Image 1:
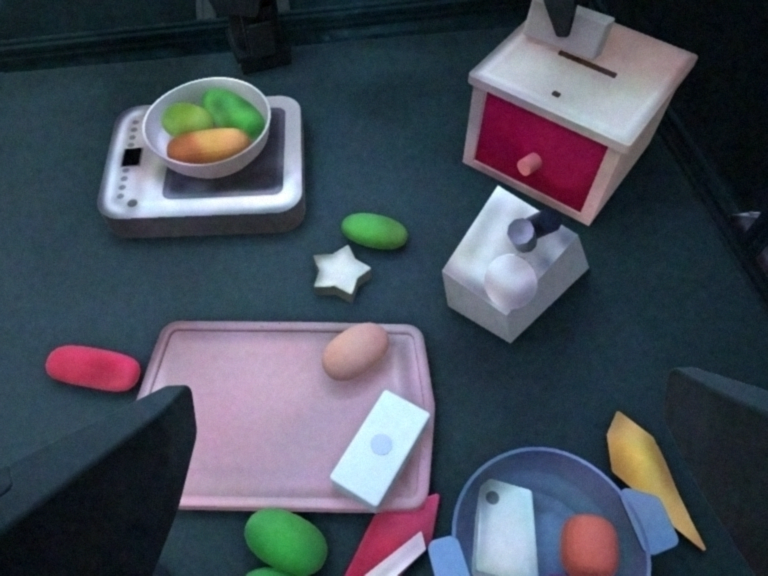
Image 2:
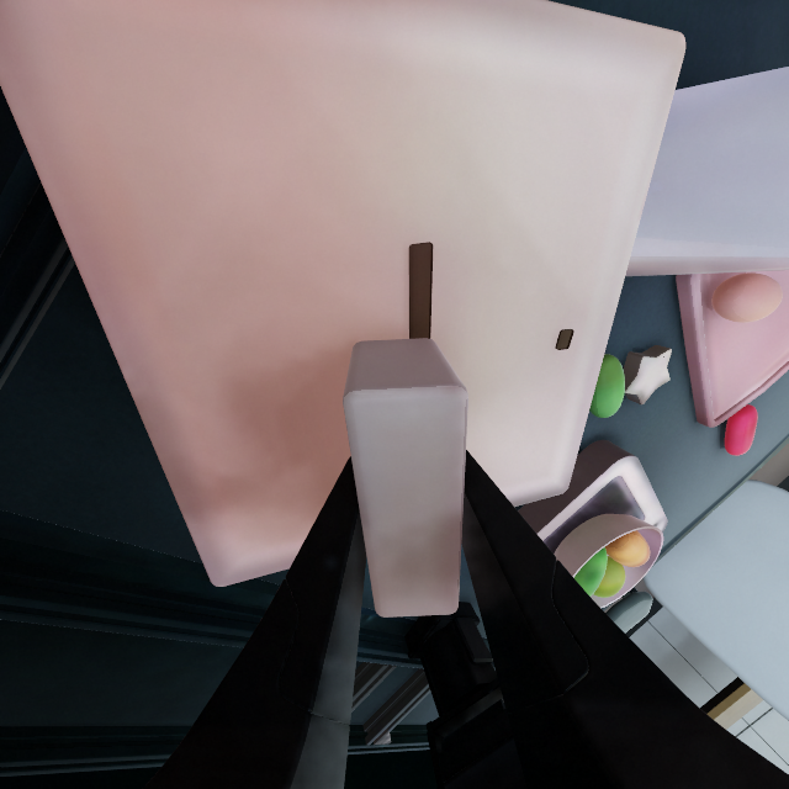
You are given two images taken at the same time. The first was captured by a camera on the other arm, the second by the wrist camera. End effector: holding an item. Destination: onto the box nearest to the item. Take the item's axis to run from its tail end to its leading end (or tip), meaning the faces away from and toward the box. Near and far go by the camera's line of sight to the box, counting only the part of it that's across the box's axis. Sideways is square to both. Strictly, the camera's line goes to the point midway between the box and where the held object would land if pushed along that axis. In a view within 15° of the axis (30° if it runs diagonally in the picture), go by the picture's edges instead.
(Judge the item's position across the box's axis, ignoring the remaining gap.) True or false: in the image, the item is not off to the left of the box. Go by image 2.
False
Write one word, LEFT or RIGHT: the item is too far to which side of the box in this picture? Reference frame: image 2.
LEFT
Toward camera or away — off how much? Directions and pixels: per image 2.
19.3 mm away from the camera.
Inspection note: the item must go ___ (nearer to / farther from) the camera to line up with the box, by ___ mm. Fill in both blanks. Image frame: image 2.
Nearer to, 19.3 mm
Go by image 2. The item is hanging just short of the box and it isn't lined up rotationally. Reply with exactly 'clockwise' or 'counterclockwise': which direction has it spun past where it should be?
counterclockwise
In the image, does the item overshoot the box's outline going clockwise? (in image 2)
No.
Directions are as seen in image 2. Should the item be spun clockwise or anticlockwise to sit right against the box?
clockwise
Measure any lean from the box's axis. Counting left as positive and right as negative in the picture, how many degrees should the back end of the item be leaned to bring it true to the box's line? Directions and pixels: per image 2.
-13°
